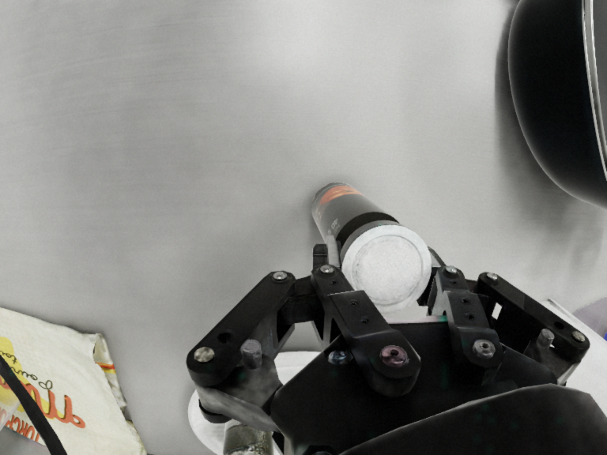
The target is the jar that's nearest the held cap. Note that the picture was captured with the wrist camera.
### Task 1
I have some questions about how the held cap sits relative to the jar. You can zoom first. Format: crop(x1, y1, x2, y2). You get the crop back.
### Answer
crop(300, 170, 460, 330)
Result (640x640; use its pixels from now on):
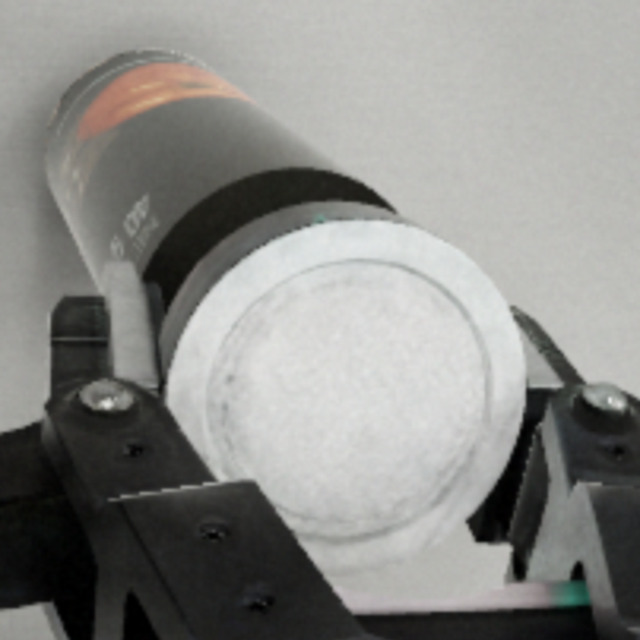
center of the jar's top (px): (284,318)
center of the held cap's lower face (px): (325,373)
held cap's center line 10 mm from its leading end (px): (346,399)
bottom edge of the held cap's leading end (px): (313,532)
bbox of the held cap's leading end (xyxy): [154, 202, 488, 532]
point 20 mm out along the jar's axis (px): (335,382)
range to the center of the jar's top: 16.3 cm
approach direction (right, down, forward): [-0.10, -0.31, 0.95]
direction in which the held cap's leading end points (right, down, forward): [0.02, -0.17, 0.98]
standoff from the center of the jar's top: 18 mm
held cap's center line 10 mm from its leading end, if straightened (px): (355,410)
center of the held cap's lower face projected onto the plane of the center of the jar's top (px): (280,316)
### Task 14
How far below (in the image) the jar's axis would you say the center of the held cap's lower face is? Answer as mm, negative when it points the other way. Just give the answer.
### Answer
0
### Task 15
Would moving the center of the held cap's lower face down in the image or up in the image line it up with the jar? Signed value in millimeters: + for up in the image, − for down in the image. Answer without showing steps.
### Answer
0
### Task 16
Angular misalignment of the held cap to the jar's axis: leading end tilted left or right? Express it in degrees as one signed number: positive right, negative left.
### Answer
6.7
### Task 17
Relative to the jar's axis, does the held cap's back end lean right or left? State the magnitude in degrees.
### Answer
left, 6.7°
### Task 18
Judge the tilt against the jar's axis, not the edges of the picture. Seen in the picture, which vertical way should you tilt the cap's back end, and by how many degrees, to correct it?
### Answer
Down, 7.9°
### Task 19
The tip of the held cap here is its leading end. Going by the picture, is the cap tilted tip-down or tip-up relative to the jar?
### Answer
tip-down
